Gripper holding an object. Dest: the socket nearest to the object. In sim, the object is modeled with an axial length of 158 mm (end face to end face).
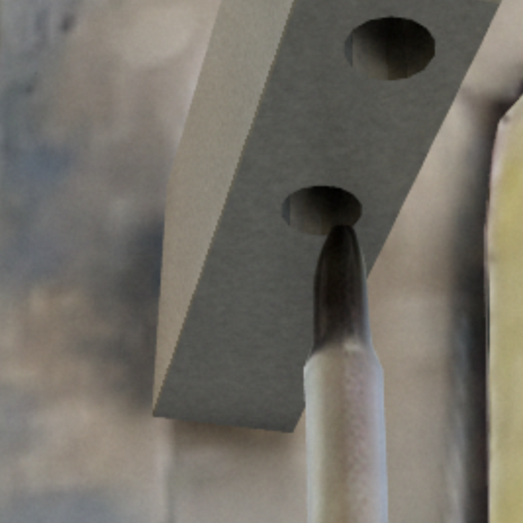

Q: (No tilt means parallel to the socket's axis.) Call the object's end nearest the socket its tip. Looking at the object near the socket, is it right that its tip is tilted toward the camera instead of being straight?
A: No

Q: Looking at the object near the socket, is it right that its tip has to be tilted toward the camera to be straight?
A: Yes

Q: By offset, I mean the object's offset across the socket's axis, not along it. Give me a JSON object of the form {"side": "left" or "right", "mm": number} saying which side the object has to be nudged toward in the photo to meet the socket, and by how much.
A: {"side": "left", "mm": 2.9}

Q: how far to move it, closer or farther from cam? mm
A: closer, 2.2 mm

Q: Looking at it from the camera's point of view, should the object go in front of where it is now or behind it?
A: front
